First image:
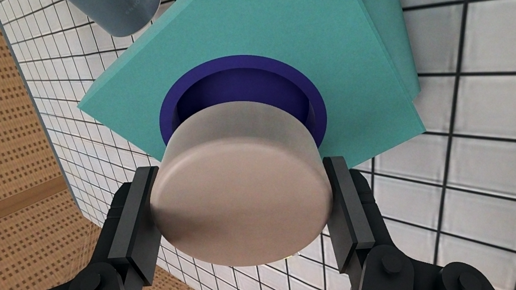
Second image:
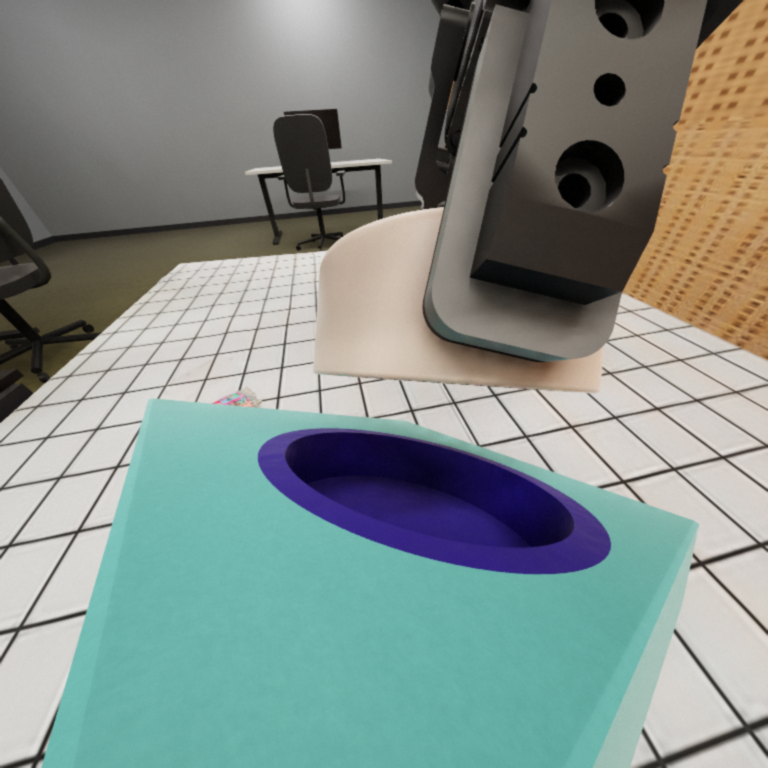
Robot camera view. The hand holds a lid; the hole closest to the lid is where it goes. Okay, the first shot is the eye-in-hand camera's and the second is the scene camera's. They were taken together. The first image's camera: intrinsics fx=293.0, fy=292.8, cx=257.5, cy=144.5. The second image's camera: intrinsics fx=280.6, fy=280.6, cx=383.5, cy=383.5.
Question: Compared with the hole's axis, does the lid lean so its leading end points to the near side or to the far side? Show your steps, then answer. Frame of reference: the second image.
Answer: Leading end at [441, 383]
10 mm back along its center line: [444, 343]
If it were straight, that would be at [449, 344]
The difference has a component of 0.2 px to the near side
At about 0.67 px/mm, that's 0.2 / 0.67 = 0.3 mm
Its tail end leans asin(0.3 / 10) = 2° that way, so its leading end points to the far side
Answer: Far side
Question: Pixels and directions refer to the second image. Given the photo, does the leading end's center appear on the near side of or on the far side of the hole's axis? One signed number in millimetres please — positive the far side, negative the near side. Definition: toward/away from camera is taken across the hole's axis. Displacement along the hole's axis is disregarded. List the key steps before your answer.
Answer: The second image: leading end at [441, 383], hole at [420, 466]
The first image: leading end at [242, 168], hole at [244, 132]
Let g be the gap along the axis, d the offset away from the second image's camera, and s the offset to the right in the second image
s ≈ 1.3 mm
In the second image it looks 21.3 mm out along the axis: 0.96 g + 0.26 d = 21.3
In the first image it looks -1.3 mm across the axis (right is positive): 0.98 d - 0.19 s = -1.3
Solving: g = 22.5 mm, d = -1.1 mm
Answer: -1.1
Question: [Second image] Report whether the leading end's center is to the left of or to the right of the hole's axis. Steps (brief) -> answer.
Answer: Leading end at [441, 383], hole at [420, 466]
Gap along the axis ≈ 22.4 mm
Pushed straight in, it lands at [424, 469]
Its miss has a component of 5.1 px right
Scale that way ≈ 3.96 px/mm
Offset = 5.1 / 3.96 = 1.3 mm
Answer: Right
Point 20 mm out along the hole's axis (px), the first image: [245, 162]
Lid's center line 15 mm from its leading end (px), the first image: [242, 194]
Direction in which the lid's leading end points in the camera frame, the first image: [-0.05, -0.58, 0.81]
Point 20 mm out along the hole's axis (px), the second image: [435, 391]
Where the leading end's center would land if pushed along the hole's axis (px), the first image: [241, 134]
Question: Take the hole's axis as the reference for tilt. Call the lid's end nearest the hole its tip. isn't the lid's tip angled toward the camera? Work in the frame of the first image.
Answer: no
